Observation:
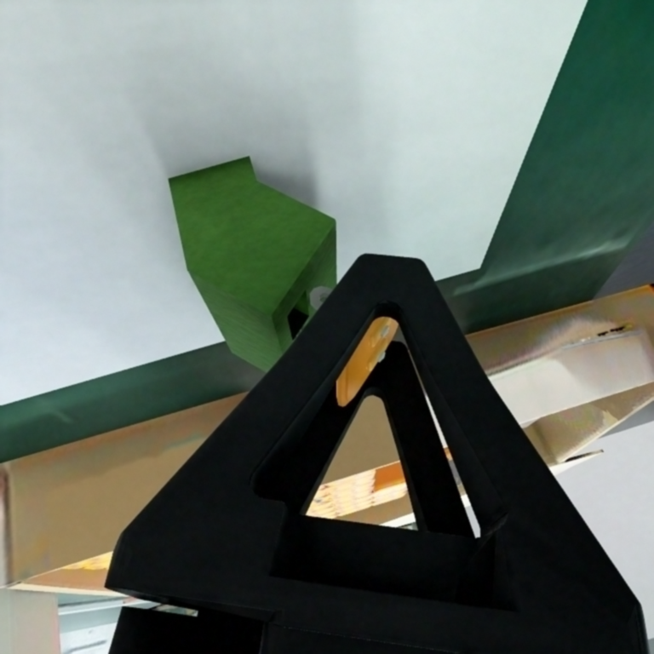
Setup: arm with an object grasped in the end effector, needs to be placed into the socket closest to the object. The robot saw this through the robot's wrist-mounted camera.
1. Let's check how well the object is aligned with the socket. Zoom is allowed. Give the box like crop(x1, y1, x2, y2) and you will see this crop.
crop(270, 220, 430, 380)
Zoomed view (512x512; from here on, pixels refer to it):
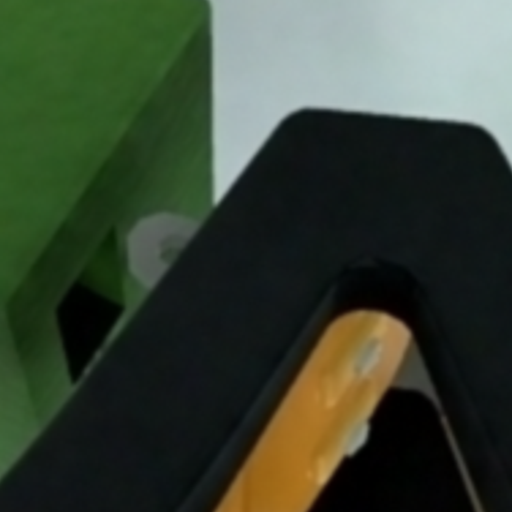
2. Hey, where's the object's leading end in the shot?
(136, 279)
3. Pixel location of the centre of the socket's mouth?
(92, 309)
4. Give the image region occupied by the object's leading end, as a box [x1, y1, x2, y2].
[113, 204, 157, 349]
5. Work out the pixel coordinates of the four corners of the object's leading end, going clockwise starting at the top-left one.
(151, 204), (157, 304), (123, 349), (113, 251)
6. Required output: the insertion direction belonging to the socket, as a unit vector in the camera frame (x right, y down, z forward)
[-0.86, -0.47, 0.22]
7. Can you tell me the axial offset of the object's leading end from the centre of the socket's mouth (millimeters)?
4.8 mm
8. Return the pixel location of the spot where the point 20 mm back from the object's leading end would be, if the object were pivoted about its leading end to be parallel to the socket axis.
(359, 399)
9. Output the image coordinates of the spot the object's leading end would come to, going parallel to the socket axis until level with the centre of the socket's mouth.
(85, 251)
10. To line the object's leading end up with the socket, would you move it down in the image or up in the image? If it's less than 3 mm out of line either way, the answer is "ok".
Down
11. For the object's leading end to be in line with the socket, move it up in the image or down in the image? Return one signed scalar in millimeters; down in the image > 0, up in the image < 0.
3.9
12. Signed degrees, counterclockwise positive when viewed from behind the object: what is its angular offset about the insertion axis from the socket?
-8
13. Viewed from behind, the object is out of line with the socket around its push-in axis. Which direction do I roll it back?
Counterclockwise
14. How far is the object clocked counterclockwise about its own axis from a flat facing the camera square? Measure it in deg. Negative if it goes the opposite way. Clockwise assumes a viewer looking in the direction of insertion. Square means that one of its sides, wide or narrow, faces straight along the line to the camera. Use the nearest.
-28
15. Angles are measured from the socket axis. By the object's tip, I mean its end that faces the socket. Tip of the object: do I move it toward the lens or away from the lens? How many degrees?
Toward the lens, 5°
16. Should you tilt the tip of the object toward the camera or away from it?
toward
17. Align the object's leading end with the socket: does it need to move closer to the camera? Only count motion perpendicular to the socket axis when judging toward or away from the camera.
No
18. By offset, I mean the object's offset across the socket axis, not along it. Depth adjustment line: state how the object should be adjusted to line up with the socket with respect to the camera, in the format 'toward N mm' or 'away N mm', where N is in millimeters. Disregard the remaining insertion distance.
away 9.9 mm
